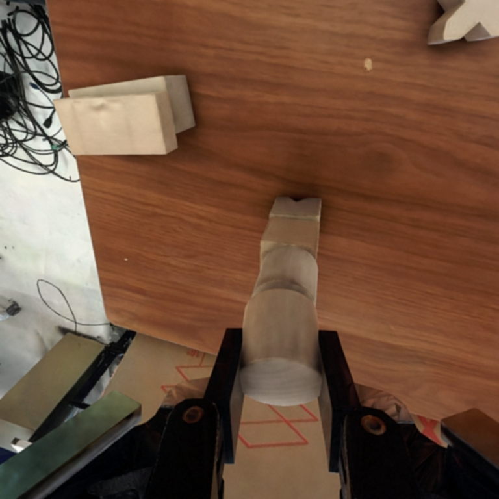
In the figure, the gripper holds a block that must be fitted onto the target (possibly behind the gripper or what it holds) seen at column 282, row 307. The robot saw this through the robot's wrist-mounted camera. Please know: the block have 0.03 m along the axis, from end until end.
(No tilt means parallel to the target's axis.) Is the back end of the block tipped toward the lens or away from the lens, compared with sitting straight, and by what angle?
Away from the lens, 5°

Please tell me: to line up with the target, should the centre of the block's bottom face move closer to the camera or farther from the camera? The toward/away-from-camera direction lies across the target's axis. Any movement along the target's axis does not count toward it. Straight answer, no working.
farther

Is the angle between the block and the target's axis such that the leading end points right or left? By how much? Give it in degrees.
9° left

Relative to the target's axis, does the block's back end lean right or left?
right
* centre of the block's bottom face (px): (280, 313)
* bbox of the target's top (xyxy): [250, 281, 315, 330]
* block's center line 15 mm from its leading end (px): (280, 345)
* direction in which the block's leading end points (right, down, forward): [0.09, -0.60, 0.80]
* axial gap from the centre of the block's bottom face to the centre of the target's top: 10.1 mm
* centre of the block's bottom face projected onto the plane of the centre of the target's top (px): (283, 297)
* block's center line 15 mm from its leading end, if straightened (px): (274, 342)
